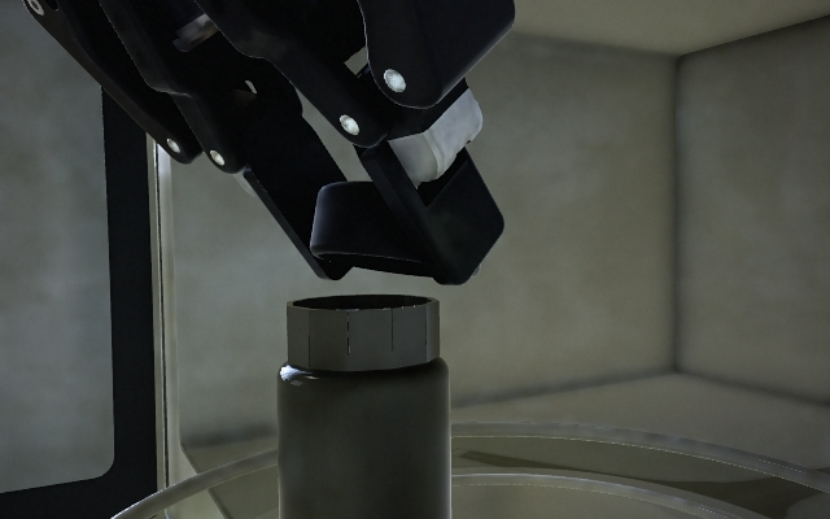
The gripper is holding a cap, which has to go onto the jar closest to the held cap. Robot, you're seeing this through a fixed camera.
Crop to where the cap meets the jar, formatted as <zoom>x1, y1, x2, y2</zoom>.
<zoom>210, 60, 580, 430</zoom>
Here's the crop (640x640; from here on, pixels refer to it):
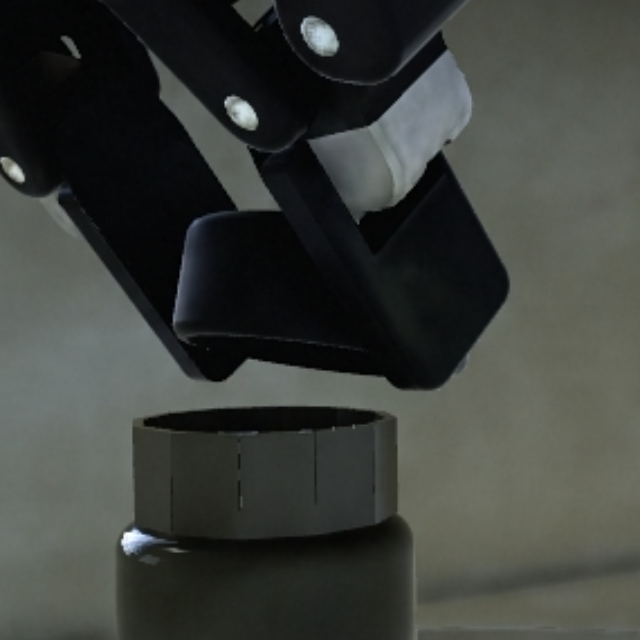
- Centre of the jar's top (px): [263, 418]
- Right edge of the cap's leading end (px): [464, 378]
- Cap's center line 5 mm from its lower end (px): [323, 324]
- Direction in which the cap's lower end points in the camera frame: [-0.13, 0.99, -0.11]
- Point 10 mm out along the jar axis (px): [261, 347]
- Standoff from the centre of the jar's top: 8 mm
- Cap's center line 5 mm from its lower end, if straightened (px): [317, 324]
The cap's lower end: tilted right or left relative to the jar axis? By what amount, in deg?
Left, 9°
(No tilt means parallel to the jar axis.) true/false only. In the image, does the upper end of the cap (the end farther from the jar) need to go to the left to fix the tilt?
true
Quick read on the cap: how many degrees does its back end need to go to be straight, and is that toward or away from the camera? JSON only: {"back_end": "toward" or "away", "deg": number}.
{"back_end": "toward", "deg": 9}
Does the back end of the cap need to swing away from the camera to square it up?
No
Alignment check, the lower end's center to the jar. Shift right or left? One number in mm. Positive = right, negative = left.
-8
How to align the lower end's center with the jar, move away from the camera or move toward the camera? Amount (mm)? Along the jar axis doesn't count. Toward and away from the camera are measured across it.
Unclear from this view: probably between 14 mm toward and 1 mm toward. A closer look or another angle would help.
